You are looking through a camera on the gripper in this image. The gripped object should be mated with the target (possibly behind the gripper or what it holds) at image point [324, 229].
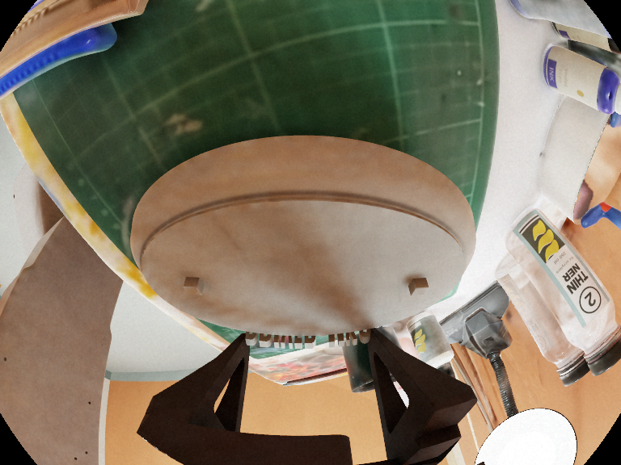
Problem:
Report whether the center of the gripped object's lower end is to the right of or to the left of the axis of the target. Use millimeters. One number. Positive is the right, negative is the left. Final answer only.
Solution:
-14.5

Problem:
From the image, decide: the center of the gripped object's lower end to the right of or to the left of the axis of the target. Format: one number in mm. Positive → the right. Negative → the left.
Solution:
-14.5

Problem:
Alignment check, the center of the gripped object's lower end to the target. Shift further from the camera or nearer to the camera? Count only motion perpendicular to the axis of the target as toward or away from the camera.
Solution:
Further

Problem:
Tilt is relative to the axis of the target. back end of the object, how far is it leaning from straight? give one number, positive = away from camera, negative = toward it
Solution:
+4°

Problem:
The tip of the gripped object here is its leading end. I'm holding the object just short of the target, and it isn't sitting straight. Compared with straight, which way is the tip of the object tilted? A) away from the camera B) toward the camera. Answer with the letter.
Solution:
B
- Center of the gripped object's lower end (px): [302, 267]
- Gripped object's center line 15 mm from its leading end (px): [302, 299]
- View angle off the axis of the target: 43°
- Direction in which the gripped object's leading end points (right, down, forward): [-0.02, -0.75, 0.67]
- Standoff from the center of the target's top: 25.5 mm
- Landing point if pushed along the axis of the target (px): [294, 229]
